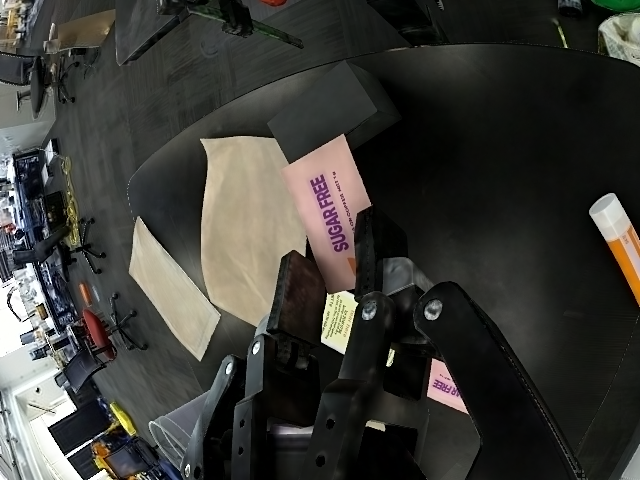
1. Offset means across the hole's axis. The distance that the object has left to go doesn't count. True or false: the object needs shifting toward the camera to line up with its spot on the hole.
False
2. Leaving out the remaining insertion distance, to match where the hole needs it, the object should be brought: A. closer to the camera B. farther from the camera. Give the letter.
B
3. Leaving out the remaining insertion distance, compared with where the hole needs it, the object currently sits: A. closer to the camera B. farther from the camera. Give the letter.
A
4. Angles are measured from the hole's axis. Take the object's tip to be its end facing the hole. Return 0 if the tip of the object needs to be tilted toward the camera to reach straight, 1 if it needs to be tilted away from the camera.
0
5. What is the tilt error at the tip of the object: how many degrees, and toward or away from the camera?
2.0° away from the camera
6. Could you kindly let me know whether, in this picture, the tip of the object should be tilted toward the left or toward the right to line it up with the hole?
The tip should be tilted toward the left.
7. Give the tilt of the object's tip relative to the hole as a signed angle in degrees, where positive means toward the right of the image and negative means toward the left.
+7.4°
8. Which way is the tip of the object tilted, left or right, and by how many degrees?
Right, 7.4 degrees
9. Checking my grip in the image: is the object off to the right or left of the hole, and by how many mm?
Left, 12.3 mm
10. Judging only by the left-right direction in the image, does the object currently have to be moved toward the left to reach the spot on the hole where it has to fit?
No
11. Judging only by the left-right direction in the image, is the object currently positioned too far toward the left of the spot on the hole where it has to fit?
Yes
